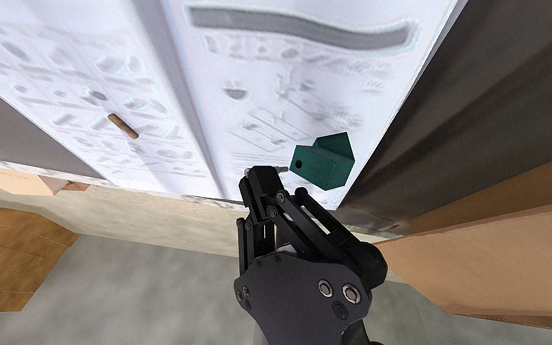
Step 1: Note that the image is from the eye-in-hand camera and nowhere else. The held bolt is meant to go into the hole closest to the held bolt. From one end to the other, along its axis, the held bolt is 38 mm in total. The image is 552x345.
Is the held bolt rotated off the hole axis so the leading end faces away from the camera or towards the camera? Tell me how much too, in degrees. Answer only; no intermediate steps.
2 degrees away
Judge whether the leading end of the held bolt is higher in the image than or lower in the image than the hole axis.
Lower
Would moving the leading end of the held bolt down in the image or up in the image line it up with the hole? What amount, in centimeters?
0.3 cm up
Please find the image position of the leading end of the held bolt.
(286, 169)
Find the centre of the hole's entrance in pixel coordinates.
(298, 164)
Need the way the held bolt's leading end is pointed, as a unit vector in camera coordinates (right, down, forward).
[0.70, -0.08, 0.71]
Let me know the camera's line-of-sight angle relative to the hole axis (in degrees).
39
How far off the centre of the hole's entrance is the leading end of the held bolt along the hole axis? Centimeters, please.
1.7 cm
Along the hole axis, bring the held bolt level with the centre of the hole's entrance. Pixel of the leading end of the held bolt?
(300, 168)
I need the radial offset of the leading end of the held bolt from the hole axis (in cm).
0.4
